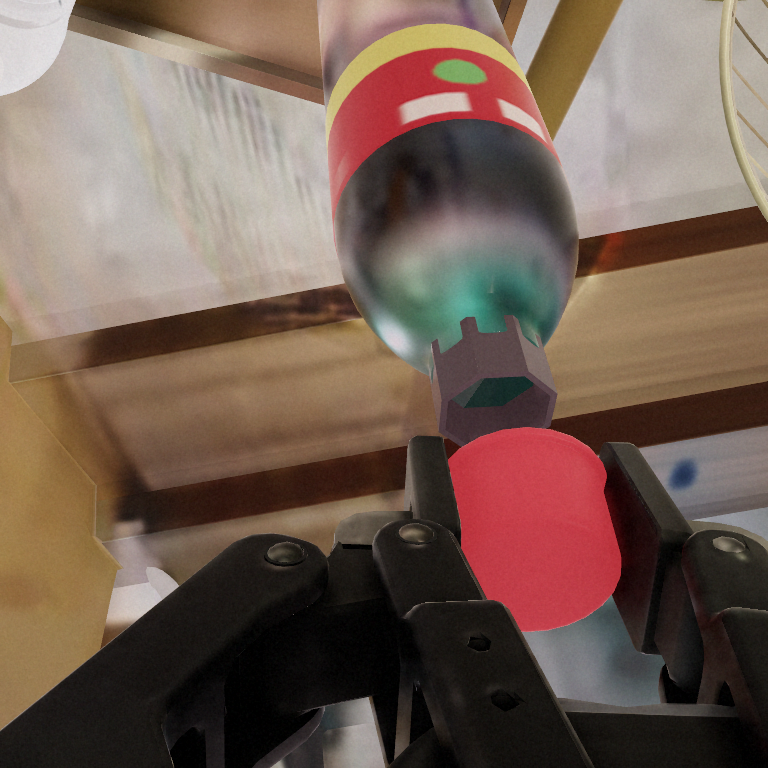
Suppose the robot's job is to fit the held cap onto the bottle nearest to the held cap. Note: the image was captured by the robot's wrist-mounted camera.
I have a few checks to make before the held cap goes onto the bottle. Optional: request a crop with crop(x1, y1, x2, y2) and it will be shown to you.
crop(310, 280, 740, 710)
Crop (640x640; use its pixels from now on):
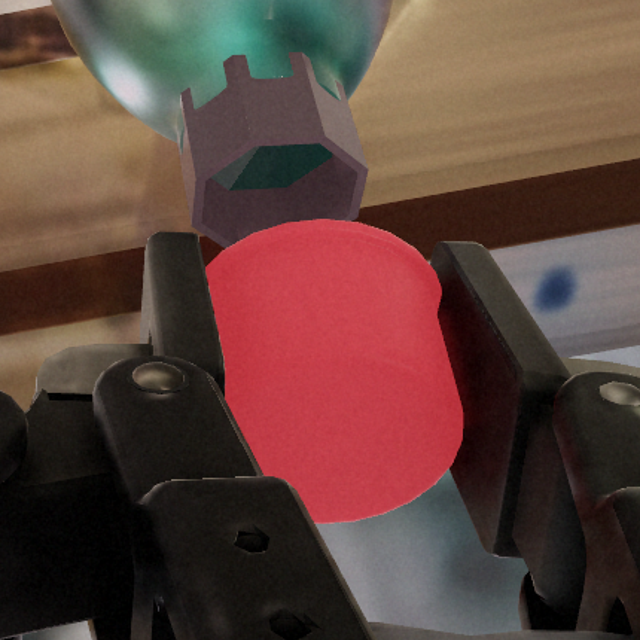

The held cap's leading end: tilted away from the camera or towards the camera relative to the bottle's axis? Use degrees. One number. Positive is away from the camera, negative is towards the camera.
9

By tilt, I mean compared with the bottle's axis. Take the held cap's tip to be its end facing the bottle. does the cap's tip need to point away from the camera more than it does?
no

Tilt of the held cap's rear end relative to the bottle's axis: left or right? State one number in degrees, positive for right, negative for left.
-3

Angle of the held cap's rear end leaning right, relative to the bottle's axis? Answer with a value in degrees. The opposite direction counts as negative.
-3

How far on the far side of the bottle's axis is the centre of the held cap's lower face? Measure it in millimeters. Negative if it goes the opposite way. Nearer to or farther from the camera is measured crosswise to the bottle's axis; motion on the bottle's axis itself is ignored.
-3.9

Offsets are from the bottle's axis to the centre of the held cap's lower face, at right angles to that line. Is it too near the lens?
Yes

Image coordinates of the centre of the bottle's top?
(278, 199)

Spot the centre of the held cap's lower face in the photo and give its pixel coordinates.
(311, 317)

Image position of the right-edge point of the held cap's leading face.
(443, 292)

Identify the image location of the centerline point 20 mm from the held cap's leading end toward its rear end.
(332, 440)

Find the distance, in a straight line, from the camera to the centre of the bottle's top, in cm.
18.8 cm

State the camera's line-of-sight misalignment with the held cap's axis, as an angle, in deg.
45 deg

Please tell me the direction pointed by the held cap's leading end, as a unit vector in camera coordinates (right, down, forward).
[0.01, -0.60, 0.80]

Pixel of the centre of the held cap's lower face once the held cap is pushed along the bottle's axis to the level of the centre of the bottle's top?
(277, 180)

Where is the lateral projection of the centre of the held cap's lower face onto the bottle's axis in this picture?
(312, 335)
